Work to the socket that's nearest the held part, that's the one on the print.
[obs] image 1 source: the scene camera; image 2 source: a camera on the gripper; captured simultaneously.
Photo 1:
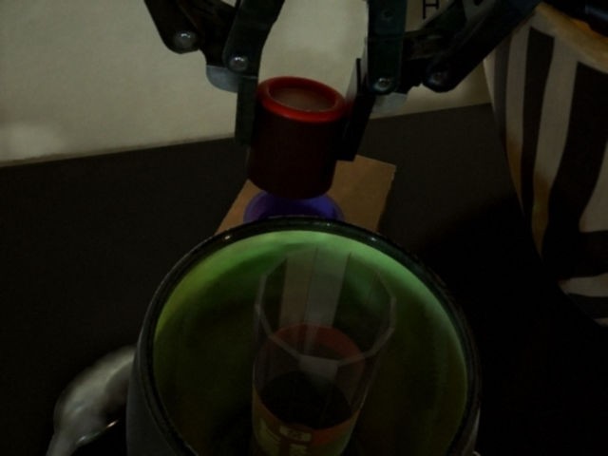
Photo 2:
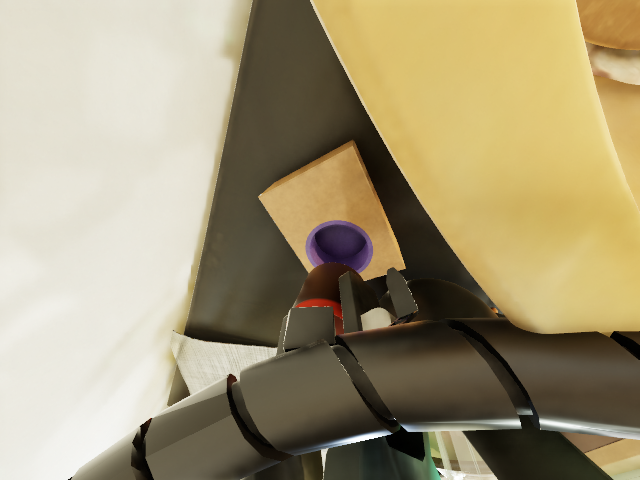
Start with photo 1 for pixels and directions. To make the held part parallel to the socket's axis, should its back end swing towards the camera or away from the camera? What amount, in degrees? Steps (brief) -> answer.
Leading end at (289, 174)
30 mm back along its center line: (301, 111)
If it were straight, that would be at (294, 118)
The difference has a component of 8.0 px away from the camera
At about 1.48 px/mm, that's 8.0 / 1.48 = 5.4 mm
Its back end leans asin(5.4 / 30) = 10° that way, so its leading end points towards the camera
Answer: 10° towards
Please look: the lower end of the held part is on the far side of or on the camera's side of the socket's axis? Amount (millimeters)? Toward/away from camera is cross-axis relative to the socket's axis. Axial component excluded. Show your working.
Photo 1: leading end at (289, 174), socket at (294, 219)
Photo 2: leading end at (335, 290), socket at (338, 251)
Let g be the gap along the axis, d the offset away from photo 1's camera, and s the offset to the right in photo 1
s ≈ -4.6 mm
In photo 1 it looks 19.0 mm out along the axis: 0.7 g + 0.72 d + 0.01 s = 19.0
In photo 2 it looks 24.4 mm out along the axis: 0.55 g - 0.57 d - 0.61 s = 24.4
Solving: g = 33.2 mm, d = -5.8 mm
Answer: 5.8 mm to the camera's side
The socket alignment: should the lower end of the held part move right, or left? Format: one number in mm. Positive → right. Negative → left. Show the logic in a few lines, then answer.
Leading end at (289, 174), socket at (294, 219)
Gap along the axis ≈ 33.4 mm
Pushed straight in, it lands at (284, 226)
Its miss has a component of 9.5 px left
Scale that way ≈ 2.08 px/mm
Offset = 9.5 / 2.08 = 4.6 mm
Answer: +4.6
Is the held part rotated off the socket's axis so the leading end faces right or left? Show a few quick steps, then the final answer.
Leading end at (289, 174)
30 mm back along its center line: (301, 111)
If it were straight, that would be at (294, 118)
The difference has a component of 5.5 px right
At about 2.5 px/mm, that's 5.5 / 2.5 = 2.2 mm
Its back end leans asin(2.2 / 30) = 4° that way, so its leading end points left
Answer: left
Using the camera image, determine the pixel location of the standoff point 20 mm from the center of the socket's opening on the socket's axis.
(297, 189)
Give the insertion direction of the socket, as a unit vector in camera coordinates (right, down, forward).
[-0.09, 0.68, 0.73]
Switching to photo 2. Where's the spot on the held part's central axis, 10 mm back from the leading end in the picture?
(332, 299)
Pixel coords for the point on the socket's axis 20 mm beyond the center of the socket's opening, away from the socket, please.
(336, 267)
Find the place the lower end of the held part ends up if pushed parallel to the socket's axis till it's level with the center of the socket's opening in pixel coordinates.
(338, 259)
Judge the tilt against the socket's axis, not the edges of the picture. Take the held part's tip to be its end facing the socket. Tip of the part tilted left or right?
Right
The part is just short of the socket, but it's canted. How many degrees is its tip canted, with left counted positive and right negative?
-5°
